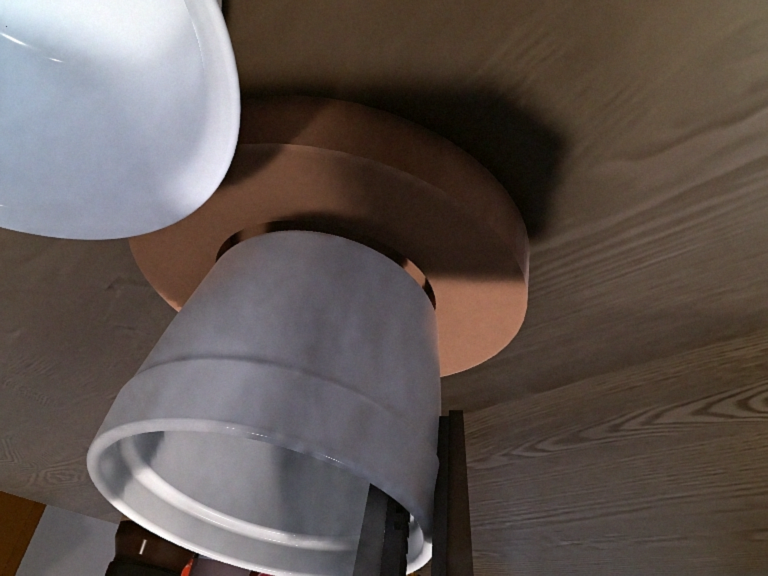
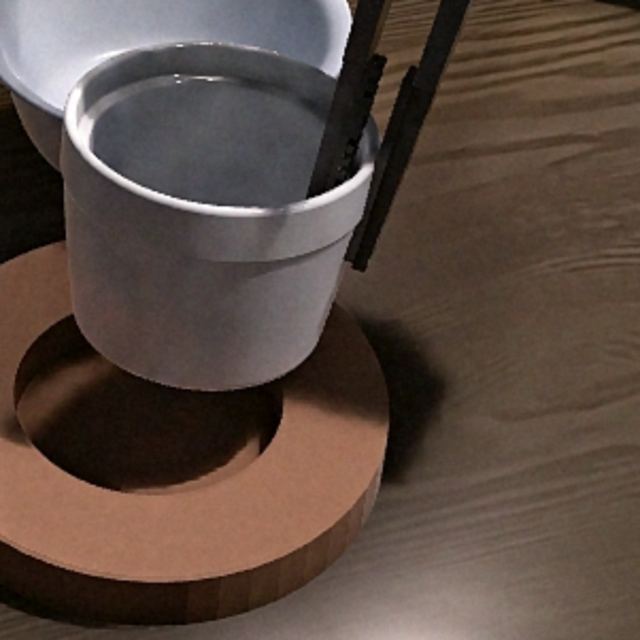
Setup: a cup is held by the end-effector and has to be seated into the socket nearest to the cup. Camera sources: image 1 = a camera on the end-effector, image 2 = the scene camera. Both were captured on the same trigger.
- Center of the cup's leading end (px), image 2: [195, 316]
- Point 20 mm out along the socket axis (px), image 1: [312, 343]
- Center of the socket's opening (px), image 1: [325, 293]
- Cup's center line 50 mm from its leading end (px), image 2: [215, 170]
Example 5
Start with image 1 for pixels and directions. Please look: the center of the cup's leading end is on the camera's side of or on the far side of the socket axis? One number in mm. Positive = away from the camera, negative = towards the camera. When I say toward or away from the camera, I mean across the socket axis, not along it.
-19
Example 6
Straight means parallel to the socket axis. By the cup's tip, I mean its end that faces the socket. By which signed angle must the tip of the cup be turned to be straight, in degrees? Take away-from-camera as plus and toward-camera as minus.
-8°
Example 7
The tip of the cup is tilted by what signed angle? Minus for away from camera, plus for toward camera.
-8°
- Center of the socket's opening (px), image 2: [148, 392]
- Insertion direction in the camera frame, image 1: [0.16, -0.82, 0.55]
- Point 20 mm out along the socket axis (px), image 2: [151, 344]
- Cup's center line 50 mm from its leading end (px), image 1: [278, 459]
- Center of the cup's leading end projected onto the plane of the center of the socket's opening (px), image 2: [192, 360]
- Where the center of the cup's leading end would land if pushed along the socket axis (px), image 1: [336, 265]
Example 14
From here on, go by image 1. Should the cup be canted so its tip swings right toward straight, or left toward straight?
Left
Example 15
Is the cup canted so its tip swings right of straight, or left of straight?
Right
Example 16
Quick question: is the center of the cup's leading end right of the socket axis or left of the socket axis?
Right
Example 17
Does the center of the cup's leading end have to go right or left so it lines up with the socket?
Left
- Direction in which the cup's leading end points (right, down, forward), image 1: [0.17, -0.73, 0.66]
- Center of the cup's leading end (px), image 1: [324, 311]
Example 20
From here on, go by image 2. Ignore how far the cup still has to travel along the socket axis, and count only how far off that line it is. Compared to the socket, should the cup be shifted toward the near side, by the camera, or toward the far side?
Toward the near side, 14 mm.
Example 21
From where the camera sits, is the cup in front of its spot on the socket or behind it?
behind
